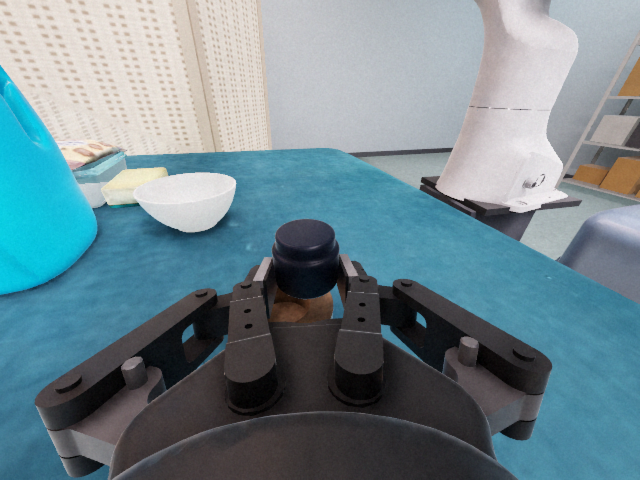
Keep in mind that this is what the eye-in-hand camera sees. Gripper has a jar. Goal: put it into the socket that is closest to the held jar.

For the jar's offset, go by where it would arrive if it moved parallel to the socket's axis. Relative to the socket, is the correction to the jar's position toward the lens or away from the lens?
Away from the lens
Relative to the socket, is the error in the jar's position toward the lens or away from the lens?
Toward the lens
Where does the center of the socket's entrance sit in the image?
[282, 302]
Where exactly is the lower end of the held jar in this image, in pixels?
[307, 277]
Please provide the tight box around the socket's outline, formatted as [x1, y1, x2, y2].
[252, 282, 310, 325]
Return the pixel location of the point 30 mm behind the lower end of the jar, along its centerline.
[305, 238]
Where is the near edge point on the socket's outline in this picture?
[281, 325]
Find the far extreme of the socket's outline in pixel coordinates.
[282, 283]
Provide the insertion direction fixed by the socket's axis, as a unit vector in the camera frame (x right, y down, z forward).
[-0.02, 0.85, 0.52]
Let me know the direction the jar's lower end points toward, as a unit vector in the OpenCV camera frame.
[0.00, 0.85, 0.53]
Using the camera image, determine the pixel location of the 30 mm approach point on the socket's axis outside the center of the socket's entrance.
[279, 269]
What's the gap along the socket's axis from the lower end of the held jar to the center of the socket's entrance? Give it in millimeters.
26 mm
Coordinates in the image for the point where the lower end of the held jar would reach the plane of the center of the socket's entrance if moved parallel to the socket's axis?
[307, 306]
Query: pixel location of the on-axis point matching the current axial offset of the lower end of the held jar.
[279, 273]
